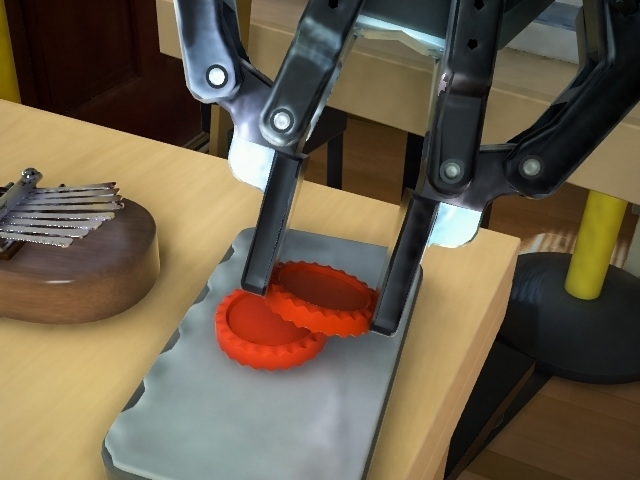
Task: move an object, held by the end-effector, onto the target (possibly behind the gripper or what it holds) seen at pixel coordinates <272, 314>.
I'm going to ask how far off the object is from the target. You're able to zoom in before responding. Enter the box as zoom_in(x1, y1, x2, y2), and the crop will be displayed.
zoom_in(170, 150, 490, 470)
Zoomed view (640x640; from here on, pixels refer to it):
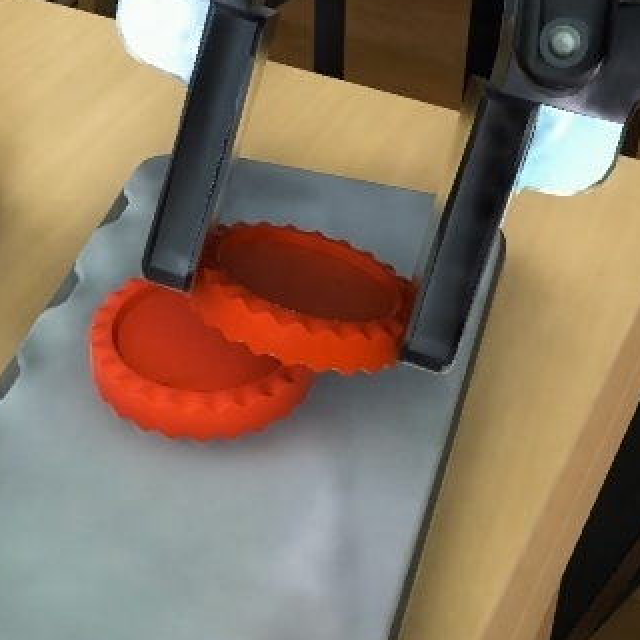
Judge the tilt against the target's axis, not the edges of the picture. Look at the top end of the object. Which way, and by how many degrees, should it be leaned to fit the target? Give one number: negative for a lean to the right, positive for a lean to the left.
+14°
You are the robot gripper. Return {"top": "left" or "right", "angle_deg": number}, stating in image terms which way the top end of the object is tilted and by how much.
{"top": "right", "angle_deg": 14}
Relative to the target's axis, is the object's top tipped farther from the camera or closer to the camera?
Farther
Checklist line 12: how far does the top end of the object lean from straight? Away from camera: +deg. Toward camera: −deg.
13°
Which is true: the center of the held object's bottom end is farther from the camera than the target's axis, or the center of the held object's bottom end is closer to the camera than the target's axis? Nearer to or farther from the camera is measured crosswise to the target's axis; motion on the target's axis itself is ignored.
Closer
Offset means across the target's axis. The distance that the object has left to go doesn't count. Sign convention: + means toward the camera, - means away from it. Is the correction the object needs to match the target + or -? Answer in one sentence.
The correction is -.
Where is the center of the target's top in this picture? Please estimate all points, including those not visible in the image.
[205, 328]
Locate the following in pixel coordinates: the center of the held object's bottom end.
[297, 314]
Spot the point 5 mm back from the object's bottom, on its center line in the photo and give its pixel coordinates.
[307, 282]
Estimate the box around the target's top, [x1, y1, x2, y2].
[89, 259, 318, 405]
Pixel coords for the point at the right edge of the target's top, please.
[320, 329]
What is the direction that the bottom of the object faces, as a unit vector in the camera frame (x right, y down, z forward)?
[-0.27, 0.90, 0.35]
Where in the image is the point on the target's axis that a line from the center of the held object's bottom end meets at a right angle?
[204, 298]
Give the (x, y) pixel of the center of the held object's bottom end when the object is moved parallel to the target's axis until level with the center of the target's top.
[296, 344]
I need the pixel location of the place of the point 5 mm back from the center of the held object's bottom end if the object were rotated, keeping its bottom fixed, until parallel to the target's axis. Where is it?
[298, 285]
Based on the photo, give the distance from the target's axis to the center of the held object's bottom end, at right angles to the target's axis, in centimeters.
1.31 cm
